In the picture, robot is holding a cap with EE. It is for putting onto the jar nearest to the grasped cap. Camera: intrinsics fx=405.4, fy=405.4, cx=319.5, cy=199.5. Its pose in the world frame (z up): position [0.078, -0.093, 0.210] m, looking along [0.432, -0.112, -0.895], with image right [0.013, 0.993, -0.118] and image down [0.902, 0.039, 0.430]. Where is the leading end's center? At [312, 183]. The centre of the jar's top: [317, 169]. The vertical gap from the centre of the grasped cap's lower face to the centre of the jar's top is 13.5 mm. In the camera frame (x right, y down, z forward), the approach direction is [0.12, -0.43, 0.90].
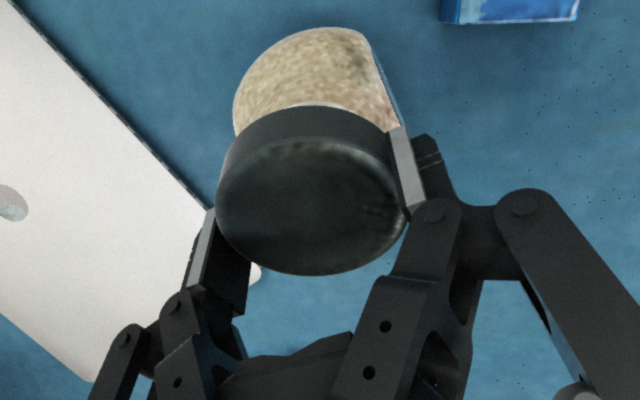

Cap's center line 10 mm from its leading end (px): [312, 202]
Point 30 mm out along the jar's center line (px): [306, 202]
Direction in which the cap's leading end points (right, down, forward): [-0.01, -0.69, 0.72]
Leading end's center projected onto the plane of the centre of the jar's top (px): [317, 170]
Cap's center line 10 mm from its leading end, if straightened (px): [308, 194]
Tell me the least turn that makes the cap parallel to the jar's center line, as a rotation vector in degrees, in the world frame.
[7, -18, 0]
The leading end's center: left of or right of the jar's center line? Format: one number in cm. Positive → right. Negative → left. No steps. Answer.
-0.01
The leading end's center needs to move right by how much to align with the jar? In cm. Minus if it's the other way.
0.01
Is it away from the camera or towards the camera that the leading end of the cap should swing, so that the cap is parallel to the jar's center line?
Away
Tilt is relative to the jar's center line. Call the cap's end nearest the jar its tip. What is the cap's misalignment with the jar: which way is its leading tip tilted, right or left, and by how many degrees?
Left, 12 degrees
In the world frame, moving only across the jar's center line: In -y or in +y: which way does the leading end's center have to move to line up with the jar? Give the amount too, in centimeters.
+y, 0.02 cm
